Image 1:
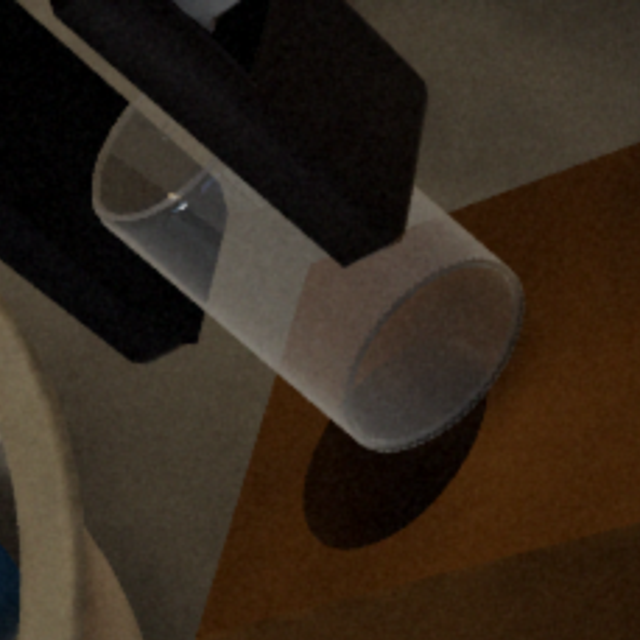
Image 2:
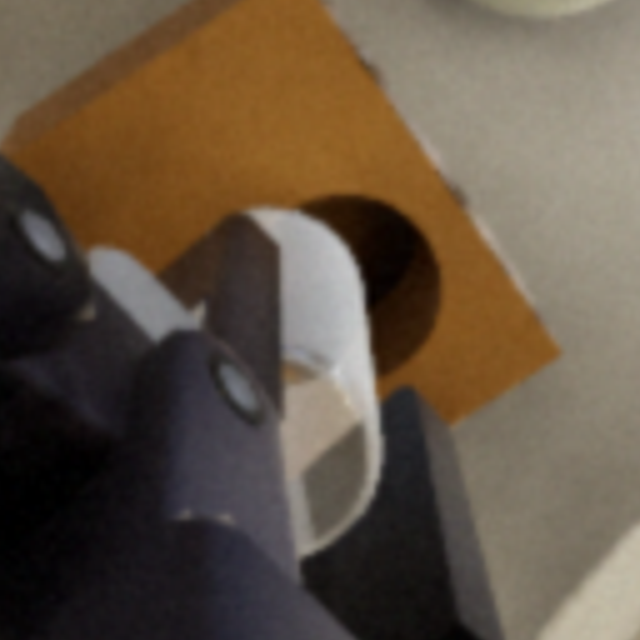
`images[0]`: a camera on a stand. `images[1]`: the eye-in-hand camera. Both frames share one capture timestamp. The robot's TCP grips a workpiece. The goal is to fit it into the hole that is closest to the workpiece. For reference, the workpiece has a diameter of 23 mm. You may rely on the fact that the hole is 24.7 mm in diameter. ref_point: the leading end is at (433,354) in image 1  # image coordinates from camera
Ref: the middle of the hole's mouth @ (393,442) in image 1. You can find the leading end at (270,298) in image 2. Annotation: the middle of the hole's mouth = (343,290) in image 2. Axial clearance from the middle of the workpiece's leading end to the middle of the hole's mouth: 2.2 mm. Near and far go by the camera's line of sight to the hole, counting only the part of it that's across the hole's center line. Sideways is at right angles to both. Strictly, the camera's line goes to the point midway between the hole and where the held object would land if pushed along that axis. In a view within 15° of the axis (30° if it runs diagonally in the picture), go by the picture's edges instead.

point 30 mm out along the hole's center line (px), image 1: (172,274)
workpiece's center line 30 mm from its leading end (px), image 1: (223,173)
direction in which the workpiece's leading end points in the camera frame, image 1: [0.55, 0.50, 0.67]
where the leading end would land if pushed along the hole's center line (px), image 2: (269,291)
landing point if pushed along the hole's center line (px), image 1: (447,366)

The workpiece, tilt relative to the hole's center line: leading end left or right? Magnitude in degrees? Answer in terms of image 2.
right, 1°
